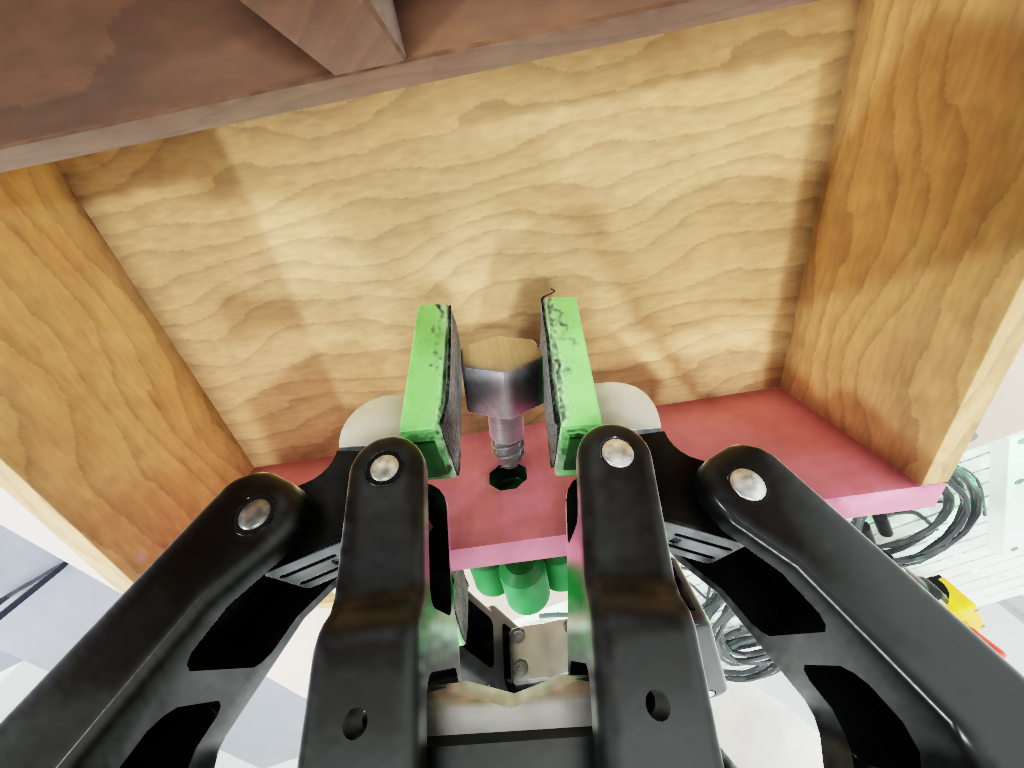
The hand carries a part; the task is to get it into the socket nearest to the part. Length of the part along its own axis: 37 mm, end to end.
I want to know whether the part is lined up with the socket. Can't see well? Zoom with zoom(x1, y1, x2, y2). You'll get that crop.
zoom(390, 340, 590, 540)
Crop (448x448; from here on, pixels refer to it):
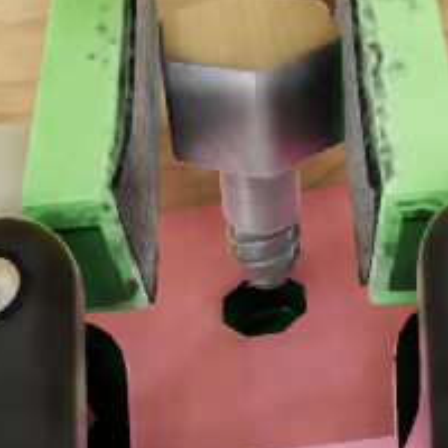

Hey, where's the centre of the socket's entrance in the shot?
x=263, y=299

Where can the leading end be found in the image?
x=267, y=277

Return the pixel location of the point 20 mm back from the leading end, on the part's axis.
x=257, y=151

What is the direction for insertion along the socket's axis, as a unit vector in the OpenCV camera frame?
[0.17, 0.87, 0.47]

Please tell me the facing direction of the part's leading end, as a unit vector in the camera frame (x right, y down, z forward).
[0.06, 0.87, 0.48]

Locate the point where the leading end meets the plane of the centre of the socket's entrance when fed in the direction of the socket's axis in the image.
x=270, y=290

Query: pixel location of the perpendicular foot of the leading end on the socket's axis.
x=259, y=286

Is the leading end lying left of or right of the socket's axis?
right

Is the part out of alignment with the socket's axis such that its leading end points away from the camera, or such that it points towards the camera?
away

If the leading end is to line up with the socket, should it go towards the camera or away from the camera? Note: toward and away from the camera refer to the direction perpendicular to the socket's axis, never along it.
towards

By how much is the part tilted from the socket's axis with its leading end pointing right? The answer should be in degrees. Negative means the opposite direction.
-6

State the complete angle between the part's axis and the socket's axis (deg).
6
